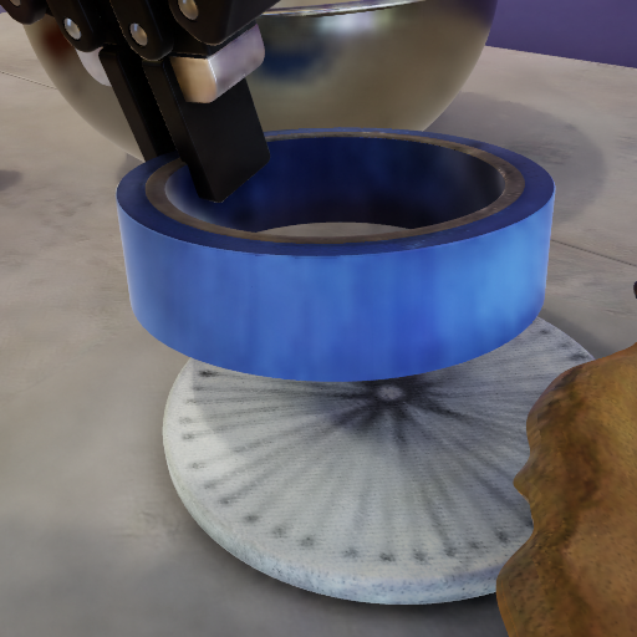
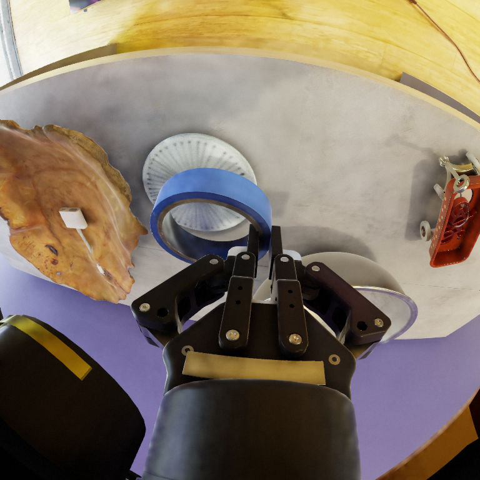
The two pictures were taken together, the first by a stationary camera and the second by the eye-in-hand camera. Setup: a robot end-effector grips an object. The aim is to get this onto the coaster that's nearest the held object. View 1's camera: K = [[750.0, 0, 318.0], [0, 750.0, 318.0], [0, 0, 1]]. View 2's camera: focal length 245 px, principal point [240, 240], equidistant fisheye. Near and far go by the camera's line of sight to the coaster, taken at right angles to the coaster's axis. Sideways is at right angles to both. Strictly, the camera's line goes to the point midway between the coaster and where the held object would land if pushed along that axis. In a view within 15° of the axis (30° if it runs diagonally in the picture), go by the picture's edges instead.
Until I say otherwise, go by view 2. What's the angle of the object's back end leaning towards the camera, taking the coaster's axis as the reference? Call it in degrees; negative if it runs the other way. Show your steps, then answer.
If it were straight, the object would be seen about 45° from end-on
It's seen about 49° from end-on
Its back end leans 49 - 45 = 4° further from the camera, so its leading end points nearer to the camera
Answer: -4
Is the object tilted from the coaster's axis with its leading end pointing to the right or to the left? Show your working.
Leading end at [213, 214]
20 mm back along its center line: [209, 233]
If it were straight, that would be at [208, 232]
The difference has a component of 2.1 px to the right
At about 1.32 px/mm, that's 2.1 / 1.32 = 1.6 mm
Its back end leans asin(1.6 / 20) = 5° that way, so its leading end points to the left
Answer: left
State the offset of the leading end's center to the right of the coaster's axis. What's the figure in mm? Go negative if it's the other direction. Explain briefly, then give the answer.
Leading end at [213, 214], coaster at [196, 190]
Gap along the axis ≈ 21.8 mm
Pushed straight on, it lands at [218, 197]
Its miss has a component of 23.4 px to the right
Scale that way ≈ 1.14 px/mm
Offset = 23.4 / 1.14 = 20.5 mm
Answer: +20.5
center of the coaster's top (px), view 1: [390, 393]
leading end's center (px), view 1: [336, 276]
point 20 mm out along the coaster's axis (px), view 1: [391, 320]
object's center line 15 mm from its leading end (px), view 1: [335, 215]
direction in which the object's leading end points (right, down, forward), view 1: [0.02, 0.89, 0.45]
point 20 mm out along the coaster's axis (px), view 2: [190, 205]
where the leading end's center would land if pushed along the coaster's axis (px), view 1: [338, 352]
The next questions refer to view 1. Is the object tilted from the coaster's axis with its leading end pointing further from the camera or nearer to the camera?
nearer
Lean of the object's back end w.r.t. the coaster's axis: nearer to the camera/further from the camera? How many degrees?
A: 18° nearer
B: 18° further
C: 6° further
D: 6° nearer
C
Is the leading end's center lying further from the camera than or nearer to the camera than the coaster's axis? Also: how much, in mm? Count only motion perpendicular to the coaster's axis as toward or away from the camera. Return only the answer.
further, 16.4 mm
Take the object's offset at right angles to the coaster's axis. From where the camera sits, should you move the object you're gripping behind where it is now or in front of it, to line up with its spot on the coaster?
In front
